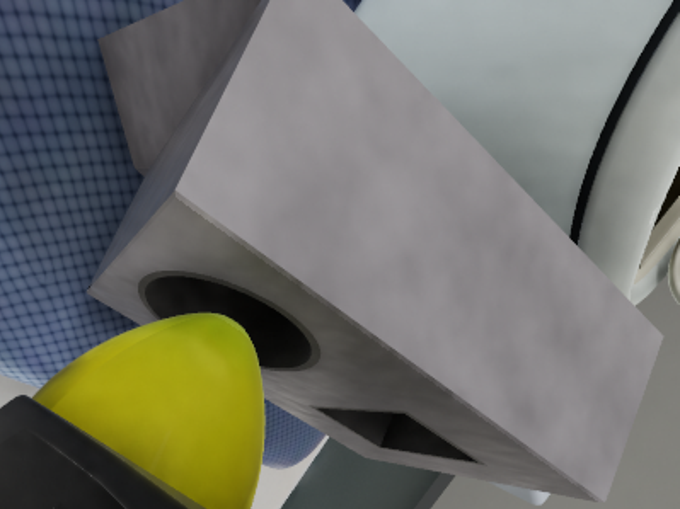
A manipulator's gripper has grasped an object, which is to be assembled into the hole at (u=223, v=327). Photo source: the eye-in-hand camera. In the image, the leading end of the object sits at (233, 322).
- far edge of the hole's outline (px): (212, 351)
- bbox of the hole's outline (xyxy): [145, 276, 311, 368]
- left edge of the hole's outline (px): (144, 293)
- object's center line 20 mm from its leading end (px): (181, 395)
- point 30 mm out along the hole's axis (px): (181, 415)
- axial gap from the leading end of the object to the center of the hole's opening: 10 mm
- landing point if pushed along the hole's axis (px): (252, 282)
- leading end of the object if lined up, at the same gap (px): (209, 357)
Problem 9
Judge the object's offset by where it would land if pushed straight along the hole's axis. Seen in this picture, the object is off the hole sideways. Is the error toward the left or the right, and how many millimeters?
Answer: Toward the right, 2 mm
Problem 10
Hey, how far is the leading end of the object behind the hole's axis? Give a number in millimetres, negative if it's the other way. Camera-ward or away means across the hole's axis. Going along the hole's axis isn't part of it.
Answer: -33
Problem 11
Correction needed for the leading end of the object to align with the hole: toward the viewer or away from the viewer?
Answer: away
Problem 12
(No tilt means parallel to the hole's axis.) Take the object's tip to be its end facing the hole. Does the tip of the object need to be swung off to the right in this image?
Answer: No.
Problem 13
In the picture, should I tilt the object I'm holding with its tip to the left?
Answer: Yes
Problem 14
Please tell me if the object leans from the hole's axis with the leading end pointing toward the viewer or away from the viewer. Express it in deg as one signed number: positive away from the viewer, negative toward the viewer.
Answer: -8
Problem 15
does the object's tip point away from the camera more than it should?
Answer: no
